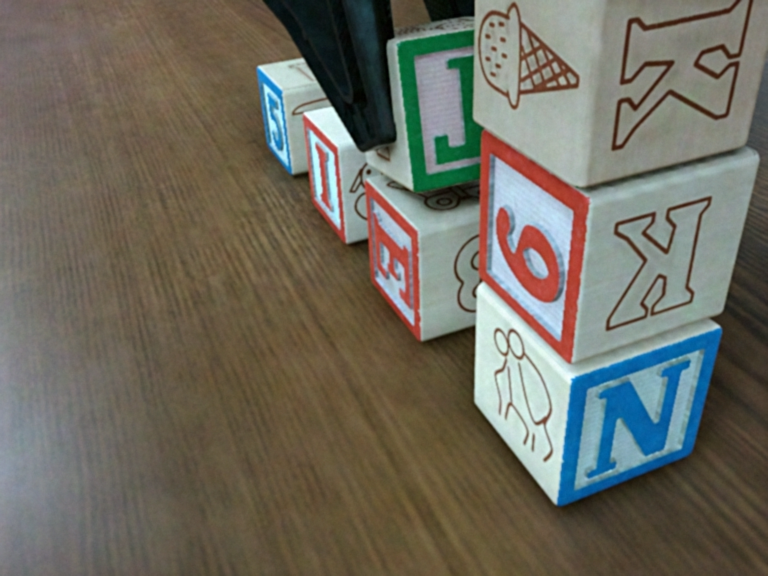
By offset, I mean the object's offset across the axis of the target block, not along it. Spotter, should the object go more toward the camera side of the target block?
No
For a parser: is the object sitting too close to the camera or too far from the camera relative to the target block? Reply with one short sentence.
It is too close to the camera.
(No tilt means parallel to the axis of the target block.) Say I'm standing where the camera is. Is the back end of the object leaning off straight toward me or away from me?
Away
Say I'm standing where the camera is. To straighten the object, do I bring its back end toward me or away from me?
Toward
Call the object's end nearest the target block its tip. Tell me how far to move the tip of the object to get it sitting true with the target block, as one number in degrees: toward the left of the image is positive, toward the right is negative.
5°
